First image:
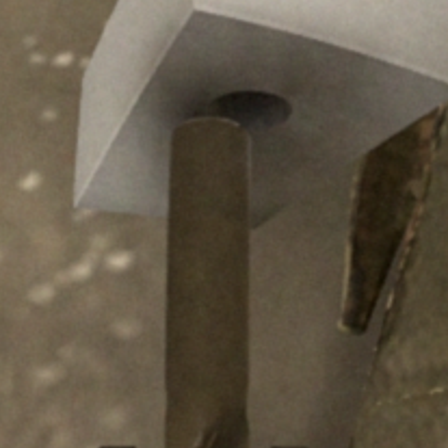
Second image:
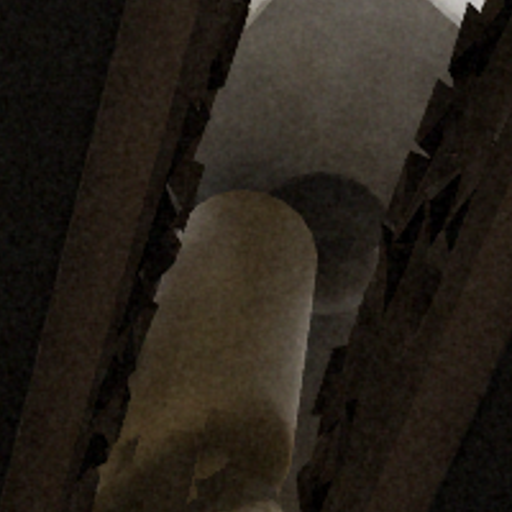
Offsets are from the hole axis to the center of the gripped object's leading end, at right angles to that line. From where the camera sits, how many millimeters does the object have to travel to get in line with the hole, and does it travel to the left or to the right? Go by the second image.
5 mm, to the right
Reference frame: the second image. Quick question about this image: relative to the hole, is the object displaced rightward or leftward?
It's displaced leftward.
